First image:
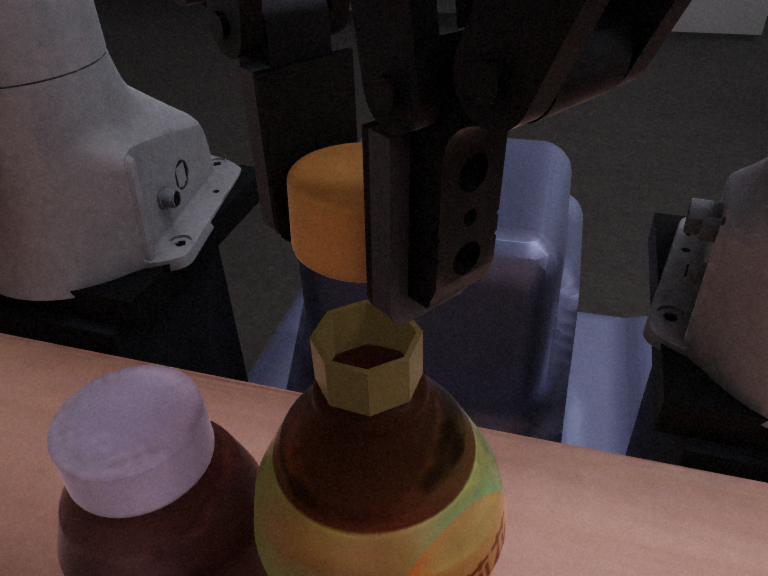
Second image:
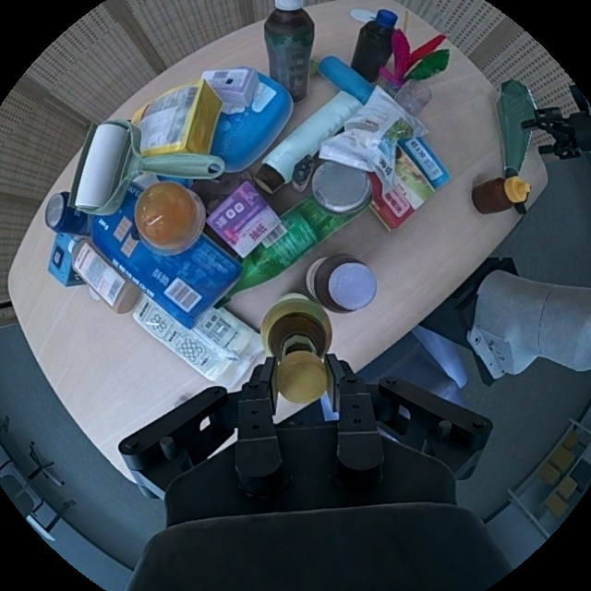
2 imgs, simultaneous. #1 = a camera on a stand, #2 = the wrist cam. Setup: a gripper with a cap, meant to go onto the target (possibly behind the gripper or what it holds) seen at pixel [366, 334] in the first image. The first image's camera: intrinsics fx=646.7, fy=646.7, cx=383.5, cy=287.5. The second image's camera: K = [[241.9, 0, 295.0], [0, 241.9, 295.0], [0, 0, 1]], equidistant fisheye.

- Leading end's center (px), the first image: (367, 243)
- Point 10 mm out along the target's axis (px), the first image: (364, 299)
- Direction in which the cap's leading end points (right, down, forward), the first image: [-0.01, 0.82, 0.57]
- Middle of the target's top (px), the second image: (299, 356)
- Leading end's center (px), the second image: (301, 371)
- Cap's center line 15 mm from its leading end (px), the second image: (302, 383)
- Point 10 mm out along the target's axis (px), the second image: (299, 361)
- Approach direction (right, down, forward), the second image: [-0.02, -0.11, 0.99]
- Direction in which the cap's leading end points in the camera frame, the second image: [-0.02, -0.16, 0.99]
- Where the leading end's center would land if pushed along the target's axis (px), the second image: (299, 358)
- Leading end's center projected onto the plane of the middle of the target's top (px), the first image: (371, 329)
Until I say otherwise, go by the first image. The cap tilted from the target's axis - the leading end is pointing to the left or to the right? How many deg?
Left, 2.2°
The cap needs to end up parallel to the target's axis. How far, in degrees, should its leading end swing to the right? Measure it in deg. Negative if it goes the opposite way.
2.2
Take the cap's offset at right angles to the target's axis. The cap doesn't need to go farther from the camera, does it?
No, it doesn't.
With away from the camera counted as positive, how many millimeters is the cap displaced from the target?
1 mm
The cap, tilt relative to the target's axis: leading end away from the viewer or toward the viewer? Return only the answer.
Toward
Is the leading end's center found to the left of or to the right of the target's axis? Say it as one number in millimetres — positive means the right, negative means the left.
1
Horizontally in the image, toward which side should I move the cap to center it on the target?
The left.
